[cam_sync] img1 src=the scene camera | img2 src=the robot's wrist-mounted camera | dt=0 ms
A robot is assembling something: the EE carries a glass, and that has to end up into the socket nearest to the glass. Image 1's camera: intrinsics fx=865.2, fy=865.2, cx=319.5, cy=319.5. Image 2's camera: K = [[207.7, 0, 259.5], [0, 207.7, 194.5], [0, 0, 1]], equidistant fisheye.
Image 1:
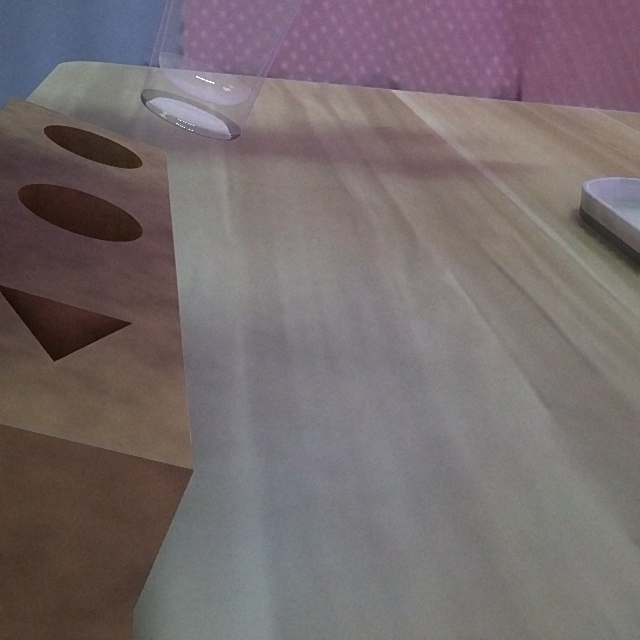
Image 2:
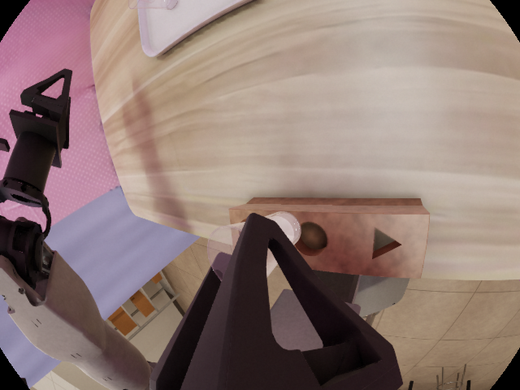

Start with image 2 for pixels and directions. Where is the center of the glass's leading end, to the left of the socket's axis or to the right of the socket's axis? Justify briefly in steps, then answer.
Leading end at (285, 228), socket at (309, 239)
Gap along the axis ≈ 26.7 mm
Pushed straight in, it lands at (300, 218)
Its miss has a component of 10.9 px left
Scale that way ≈ 1.22 px/mm
Offset = 10.9 / 1.22 = 8.9 mm
=> Left
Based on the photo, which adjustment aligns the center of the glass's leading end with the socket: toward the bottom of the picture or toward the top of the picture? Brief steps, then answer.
Leading end at (285, 228), socket at (309, 239)
Gap along the axis ≈ 26.7 mm
Pushed straight in, it lands at (300, 218)
Its miss has a component of 19.0 px toward the top of the picture
Scale that way ≈ 1.22 px/mm
Offset = 19.0 / 1.22 = 15.6 mm
=> Down
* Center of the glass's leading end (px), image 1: (189, 120)
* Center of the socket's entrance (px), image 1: (82, 211)
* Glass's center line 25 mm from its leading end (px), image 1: (227, 14)
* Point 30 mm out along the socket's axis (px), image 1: (123, 86)
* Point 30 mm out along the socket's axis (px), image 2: (294, 254)
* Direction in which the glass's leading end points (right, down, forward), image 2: [0.52, -0.14, 0.84]
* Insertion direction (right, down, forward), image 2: [0.54, -0.14, 0.83]
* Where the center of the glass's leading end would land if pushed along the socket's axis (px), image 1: (151, 223)
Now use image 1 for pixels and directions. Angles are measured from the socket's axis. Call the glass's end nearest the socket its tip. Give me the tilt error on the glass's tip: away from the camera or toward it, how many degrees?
Away from the camera, 2°
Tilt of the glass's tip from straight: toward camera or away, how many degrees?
Away, 2°
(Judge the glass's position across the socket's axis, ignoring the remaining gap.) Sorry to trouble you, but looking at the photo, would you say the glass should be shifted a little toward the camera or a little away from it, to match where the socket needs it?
toward
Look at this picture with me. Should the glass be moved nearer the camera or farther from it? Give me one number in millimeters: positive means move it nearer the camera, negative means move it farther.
+8.7 mm
